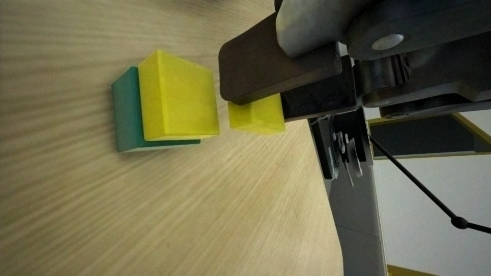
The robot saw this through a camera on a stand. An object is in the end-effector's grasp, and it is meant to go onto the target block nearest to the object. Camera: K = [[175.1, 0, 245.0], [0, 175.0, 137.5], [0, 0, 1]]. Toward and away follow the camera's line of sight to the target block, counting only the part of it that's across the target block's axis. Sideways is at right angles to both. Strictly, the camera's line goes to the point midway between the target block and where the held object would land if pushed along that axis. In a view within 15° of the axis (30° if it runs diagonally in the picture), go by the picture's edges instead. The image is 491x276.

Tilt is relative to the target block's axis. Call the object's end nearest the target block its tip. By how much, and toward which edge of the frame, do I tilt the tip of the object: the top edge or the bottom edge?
3° toward the top edge
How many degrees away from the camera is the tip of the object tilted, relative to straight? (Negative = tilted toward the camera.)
-2°
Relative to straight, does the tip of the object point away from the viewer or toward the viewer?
toward
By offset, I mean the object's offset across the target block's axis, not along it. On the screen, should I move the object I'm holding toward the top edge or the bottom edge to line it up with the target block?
top
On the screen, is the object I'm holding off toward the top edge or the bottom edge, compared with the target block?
bottom
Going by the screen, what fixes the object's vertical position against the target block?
Bring it higher
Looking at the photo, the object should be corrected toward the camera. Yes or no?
Yes
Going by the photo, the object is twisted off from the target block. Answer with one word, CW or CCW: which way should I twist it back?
CCW
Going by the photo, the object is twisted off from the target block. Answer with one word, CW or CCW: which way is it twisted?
CW
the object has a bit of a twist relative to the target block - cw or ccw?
cw
